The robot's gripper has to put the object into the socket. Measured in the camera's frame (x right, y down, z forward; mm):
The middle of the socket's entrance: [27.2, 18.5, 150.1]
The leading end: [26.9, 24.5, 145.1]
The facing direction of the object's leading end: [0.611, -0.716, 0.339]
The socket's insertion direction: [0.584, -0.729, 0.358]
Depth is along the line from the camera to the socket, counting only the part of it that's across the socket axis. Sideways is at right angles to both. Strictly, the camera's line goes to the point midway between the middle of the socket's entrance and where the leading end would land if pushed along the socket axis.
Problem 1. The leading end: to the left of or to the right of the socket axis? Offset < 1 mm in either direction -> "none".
right

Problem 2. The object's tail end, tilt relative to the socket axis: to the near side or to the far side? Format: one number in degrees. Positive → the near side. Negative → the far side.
-1

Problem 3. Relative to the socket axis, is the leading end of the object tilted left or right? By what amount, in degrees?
2° right

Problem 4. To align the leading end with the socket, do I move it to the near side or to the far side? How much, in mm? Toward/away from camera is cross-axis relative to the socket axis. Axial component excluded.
1.9 mm to the far side
